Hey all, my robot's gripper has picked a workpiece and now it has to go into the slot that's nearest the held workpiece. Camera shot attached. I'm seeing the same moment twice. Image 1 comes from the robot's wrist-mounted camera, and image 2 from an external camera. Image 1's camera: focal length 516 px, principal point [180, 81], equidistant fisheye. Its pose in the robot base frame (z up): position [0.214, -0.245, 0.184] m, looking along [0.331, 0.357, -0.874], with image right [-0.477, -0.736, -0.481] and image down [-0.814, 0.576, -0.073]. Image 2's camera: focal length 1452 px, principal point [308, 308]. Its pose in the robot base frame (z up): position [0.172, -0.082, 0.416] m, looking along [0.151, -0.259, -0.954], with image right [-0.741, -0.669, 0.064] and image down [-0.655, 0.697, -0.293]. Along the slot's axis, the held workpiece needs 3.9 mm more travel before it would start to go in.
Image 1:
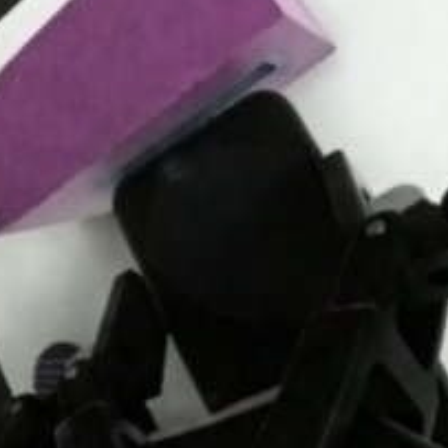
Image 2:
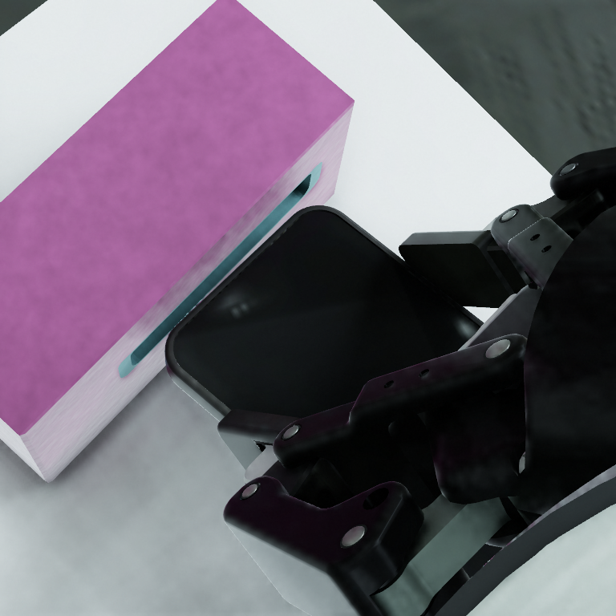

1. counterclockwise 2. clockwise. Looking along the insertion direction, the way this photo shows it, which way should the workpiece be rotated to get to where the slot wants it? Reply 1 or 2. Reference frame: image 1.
1
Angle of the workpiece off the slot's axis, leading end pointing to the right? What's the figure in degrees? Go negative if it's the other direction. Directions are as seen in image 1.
+2
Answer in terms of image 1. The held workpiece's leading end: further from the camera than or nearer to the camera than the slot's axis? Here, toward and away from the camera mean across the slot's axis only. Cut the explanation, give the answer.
Nearer
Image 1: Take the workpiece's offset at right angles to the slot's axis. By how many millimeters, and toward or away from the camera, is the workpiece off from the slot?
1.7 mm toward the camera.
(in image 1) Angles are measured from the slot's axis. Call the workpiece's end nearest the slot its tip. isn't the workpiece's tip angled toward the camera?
no
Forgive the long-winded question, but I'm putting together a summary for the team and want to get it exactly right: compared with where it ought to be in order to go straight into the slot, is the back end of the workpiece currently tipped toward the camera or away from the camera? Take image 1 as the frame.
Toward
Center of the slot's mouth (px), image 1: [183, 129]
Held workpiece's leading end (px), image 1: [189, 138]
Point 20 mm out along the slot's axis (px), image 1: [214, 182]
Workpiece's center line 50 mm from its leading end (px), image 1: [262, 279]
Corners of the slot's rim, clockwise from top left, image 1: [96, 185], [264, 61], [279, 66], [120, 181]
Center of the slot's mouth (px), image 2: [222, 269]
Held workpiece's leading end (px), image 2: [234, 275]
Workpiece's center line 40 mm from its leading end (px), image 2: [345, 365]
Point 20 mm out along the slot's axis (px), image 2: [276, 317]
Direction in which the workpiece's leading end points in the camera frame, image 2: [-0.75, -0.61, 0.26]
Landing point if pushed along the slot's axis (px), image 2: [224, 266]
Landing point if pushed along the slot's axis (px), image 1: [183, 128]
